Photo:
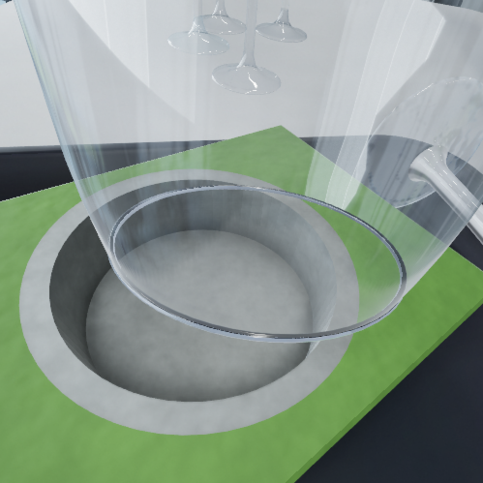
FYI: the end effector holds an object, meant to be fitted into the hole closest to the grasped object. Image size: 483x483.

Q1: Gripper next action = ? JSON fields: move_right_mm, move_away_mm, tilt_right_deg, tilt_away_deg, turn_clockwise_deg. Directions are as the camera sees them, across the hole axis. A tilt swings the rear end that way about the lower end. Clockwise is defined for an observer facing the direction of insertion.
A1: {"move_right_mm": -15.3, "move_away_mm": 1.3, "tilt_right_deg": 0, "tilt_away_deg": -16, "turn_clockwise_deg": 0}

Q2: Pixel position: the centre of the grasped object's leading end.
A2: x=260, y=239

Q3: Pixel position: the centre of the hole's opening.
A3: x=202, y=262

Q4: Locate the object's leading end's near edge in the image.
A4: x=272, y=345

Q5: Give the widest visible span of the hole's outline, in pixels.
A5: 287

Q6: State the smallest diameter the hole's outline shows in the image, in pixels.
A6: 221

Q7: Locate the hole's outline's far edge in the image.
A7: x=212, y=180

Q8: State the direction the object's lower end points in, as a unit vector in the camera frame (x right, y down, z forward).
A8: [-0.10, 0.74, 0.67]

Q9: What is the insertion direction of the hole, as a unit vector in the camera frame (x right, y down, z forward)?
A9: [-0.10, 0.53, 0.84]

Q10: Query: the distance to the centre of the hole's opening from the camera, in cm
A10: 8.3 cm

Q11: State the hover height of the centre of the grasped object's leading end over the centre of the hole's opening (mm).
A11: 12

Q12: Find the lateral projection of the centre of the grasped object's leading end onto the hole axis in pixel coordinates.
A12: x=200, y=230

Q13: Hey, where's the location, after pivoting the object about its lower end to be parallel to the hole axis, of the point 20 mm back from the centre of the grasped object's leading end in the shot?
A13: x=273, y=163

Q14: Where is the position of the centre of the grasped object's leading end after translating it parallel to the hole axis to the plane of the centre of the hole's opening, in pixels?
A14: x=254, y=269
